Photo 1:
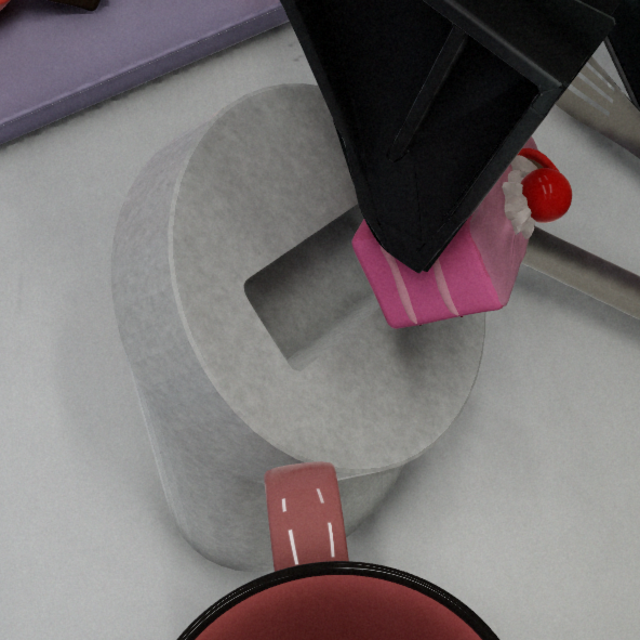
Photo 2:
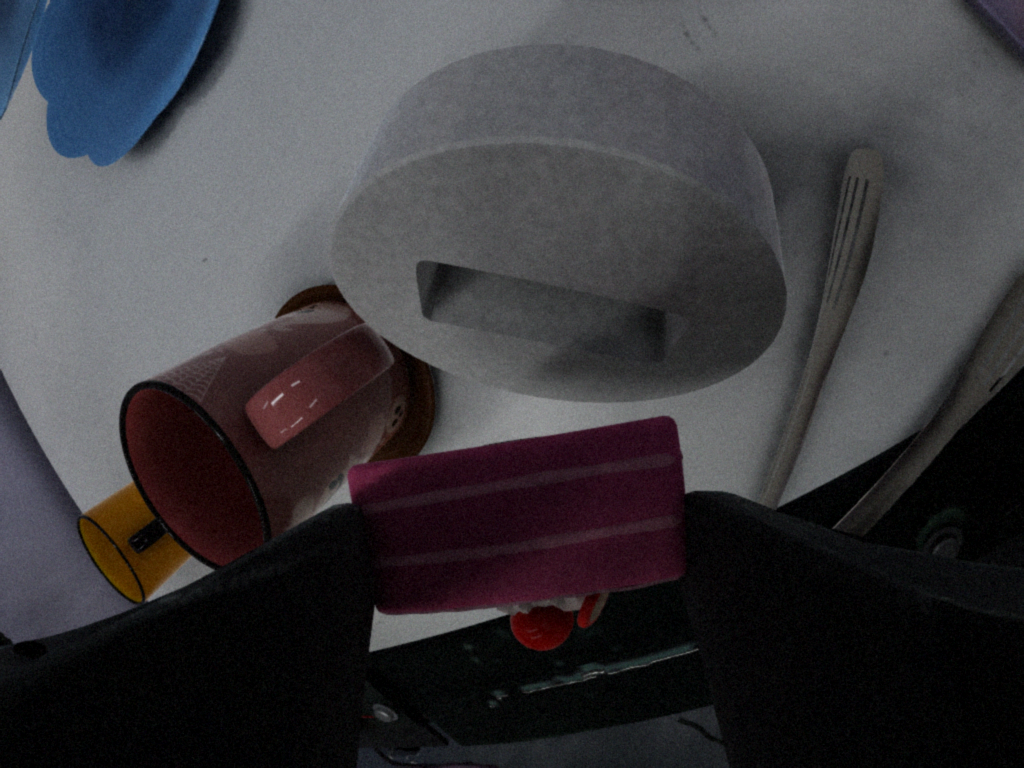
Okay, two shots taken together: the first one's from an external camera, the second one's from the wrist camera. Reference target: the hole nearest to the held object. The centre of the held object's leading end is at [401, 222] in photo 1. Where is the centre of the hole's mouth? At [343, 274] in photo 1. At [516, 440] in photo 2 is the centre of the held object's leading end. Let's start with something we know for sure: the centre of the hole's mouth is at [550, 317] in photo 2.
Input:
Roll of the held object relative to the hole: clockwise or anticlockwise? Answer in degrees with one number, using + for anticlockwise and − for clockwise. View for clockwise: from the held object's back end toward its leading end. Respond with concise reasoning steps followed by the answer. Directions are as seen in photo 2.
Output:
Across its leading end, its midline runs from [370, 460] to [668, 416]
Matched to the hole, that would run from [363, 460] to [661, 419]
So it's rolled about 10° anticlockwise
Answer: +10
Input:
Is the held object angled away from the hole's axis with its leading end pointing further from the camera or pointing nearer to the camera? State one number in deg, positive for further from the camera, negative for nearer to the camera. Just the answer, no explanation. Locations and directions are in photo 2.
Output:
-14
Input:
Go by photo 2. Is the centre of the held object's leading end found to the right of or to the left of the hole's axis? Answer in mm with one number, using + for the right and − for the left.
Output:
-3.2
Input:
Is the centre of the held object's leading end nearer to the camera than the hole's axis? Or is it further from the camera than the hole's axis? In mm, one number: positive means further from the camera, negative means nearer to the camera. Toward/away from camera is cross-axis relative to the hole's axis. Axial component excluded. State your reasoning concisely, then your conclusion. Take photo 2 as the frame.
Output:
Photo 2: leading end at [516, 440], hole at [550, 317]
Photo 1: leading end at [401, 222], hole at [343, 274]
Let g be the gap along the axis, d the offset away from photo 2's camera, and s the offset to the right in photo 2
s ≈ -3.2 mm
In photo 2 it looks 27.4 mm out along the axis: 0.87 g + 0.5 d + 0.01 s = 27.4
In photo 1 it looks -7.2 mm across the axis (down is positive): 0.96 d - 0.28 s = -7.2
Solving: g = 36.4 mm, d = -8.4 mm
Answer: -8.4
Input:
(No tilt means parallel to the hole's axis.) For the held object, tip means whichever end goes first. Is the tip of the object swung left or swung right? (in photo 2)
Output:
It's swung left.
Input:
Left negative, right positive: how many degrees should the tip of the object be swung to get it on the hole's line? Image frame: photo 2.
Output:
18°
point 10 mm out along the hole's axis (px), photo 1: [364, 265]
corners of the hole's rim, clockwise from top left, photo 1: [239, 285], [383, 178], [433, 262], [296, 377]
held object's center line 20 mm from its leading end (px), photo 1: [467, 206]
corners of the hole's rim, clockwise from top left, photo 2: [413, 258], [699, 315], [658, 365], [422, 320]
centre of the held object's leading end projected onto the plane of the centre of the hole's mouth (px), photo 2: [540, 298]
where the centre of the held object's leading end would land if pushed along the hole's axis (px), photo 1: [321, 256]
